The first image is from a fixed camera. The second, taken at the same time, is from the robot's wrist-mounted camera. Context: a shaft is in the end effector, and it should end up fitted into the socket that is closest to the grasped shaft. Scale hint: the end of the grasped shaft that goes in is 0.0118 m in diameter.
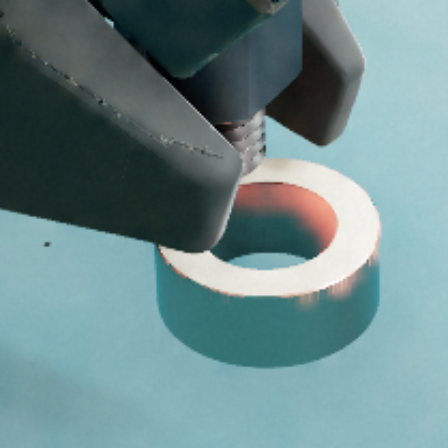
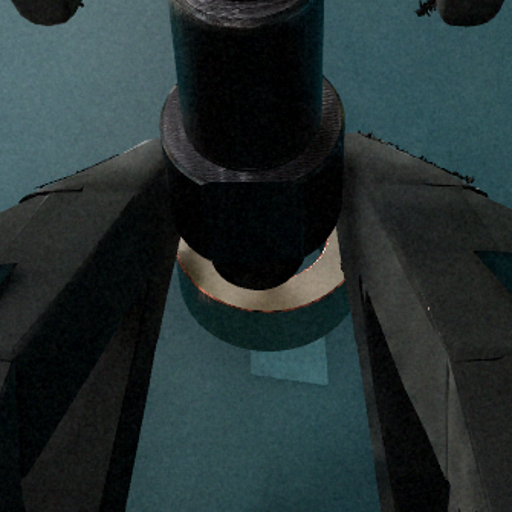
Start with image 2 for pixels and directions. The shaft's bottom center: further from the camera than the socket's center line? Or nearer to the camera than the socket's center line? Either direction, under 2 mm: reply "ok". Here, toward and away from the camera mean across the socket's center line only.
Nearer
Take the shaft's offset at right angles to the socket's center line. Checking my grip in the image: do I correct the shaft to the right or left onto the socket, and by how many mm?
Right, 2 mm
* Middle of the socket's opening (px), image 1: (266, 225)
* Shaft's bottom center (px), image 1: (215, 159)
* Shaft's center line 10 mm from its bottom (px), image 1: (213, 85)
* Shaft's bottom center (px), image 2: (256, 256)
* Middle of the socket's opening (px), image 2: (268, 230)
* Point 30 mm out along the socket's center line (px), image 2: (264, 77)
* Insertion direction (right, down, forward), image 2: [0.05, 0.51, 0.86]
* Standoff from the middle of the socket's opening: 5 mm
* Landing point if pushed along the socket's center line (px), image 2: (257, 278)
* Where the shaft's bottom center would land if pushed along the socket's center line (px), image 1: (216, 197)
